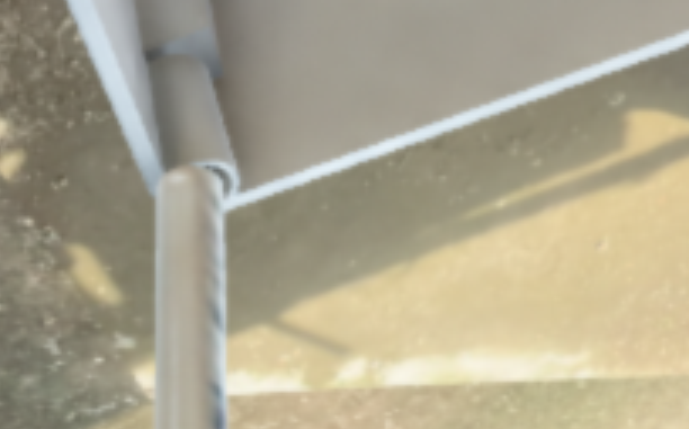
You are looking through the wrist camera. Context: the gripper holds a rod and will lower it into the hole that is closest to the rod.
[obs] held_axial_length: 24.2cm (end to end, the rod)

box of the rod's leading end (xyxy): [156, 164, 223, 209]
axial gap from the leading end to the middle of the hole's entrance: 3.4 mm
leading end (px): (189, 187)
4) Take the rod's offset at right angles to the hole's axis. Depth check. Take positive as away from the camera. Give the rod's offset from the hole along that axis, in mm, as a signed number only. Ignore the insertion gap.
-6.2
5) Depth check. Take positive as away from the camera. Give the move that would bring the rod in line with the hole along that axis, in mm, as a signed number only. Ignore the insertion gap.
+6.2
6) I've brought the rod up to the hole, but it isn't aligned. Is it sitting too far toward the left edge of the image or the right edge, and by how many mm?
The left edge, 1.6 mm
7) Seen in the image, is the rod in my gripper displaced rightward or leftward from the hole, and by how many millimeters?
Leftward, 1.6 mm
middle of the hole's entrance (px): (198, 191)
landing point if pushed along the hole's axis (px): (186, 175)
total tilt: 12.2°
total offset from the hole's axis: 6.4 mm
